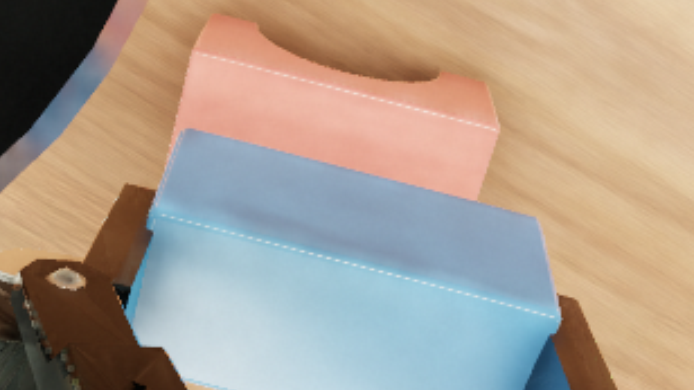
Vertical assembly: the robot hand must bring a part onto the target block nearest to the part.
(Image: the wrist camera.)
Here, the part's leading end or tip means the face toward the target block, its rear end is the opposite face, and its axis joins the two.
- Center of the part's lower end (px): [339, 241]
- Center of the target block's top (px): [327, 157]
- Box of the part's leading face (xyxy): [148, 122, 543, 353]
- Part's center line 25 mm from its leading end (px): [332, 329]
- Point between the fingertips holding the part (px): [332, 283]
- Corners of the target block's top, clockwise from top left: [192, 48], [502, 125], [458, 263], [160, 188]
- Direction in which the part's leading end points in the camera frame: [0.11, -0.42, 0.90]
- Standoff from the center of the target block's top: 33 mm
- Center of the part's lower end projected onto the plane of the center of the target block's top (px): [343, 170]
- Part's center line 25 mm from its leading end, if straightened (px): [336, 311]
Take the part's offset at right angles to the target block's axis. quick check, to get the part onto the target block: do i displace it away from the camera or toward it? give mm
toward the camera, 2 mm
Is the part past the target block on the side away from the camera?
Yes
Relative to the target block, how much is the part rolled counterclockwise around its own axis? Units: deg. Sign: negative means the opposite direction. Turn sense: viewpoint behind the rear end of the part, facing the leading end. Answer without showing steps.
-1
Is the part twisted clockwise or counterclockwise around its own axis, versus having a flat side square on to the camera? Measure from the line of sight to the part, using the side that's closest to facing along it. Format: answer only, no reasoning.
Clockwise
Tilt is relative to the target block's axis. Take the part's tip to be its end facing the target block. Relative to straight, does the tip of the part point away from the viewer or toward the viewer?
toward
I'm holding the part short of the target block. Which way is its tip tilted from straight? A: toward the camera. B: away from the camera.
A
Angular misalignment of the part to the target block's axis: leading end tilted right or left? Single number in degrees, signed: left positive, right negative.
-1
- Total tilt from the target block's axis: 7°
